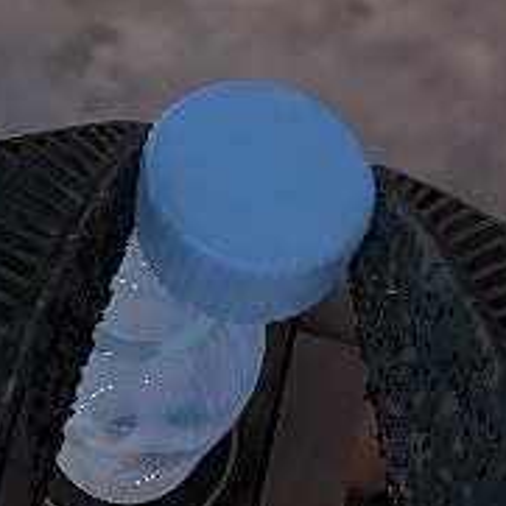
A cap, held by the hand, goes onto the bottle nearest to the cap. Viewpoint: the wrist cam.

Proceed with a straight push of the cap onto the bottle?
Not yet. Swing the cap's back end 5° to the near side, pivoting on its leading end. Shift the cap 14 mm left and 5 mm to the far side. Then slide it straight on.
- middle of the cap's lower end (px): [243, 224]
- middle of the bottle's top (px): [144, 255]
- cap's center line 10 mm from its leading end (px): [257, 184]
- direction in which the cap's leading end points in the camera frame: [-0.21, 0.53, 0.82]
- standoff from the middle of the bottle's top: 30 mm
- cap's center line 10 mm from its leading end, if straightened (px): [256, 189]
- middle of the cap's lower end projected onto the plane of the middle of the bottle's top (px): [214, 301]
